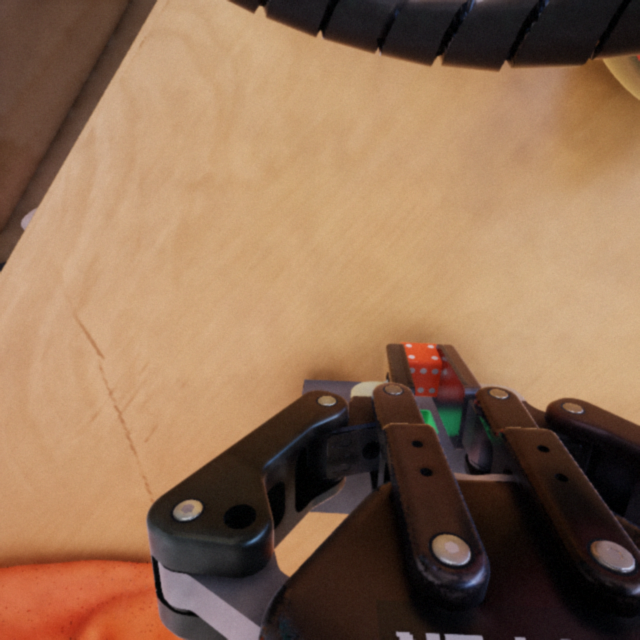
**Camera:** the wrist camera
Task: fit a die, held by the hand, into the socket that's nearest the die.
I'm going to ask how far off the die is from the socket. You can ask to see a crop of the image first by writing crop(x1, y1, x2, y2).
crop(350, 300, 500, 450)
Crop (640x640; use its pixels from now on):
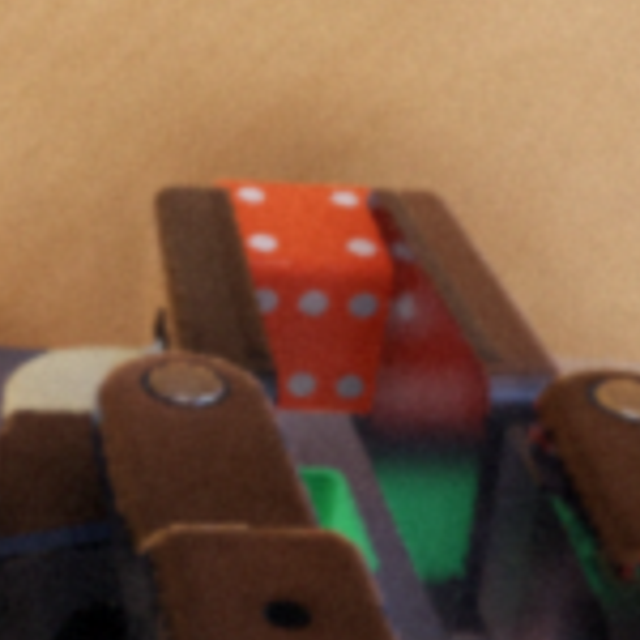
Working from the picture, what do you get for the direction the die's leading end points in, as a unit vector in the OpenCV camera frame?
[-0.02, 0.90, 0.44]
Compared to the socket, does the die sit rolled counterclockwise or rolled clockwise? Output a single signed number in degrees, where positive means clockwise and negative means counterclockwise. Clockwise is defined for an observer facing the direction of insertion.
1
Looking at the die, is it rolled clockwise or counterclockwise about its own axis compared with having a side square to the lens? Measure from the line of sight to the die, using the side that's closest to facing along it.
counterclockwise
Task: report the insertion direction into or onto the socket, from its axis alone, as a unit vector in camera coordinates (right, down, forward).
[-0.03, 0.94, 0.33]
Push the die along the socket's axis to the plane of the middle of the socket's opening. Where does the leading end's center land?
(270, 490)
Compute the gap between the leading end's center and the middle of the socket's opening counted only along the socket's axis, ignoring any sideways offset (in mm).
12.6
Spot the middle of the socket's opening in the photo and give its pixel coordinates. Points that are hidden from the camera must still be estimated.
(263, 515)
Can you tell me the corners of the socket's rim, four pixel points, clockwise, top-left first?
(164, 465), (335, 473), (371, 569), (184, 560)
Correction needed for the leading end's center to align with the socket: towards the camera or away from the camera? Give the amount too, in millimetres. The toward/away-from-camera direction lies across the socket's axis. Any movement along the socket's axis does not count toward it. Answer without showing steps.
4.5 mm towards
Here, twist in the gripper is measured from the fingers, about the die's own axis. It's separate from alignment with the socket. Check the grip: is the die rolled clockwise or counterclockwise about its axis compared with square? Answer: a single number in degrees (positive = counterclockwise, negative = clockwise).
-1
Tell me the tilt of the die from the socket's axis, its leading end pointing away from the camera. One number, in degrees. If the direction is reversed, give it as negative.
7
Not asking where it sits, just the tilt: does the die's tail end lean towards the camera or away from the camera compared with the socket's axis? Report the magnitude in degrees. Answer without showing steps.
7° towards
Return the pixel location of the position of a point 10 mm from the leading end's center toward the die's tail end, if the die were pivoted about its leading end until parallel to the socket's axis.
(295, 266)
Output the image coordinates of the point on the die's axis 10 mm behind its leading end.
(297, 272)
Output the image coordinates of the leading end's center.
(284, 367)
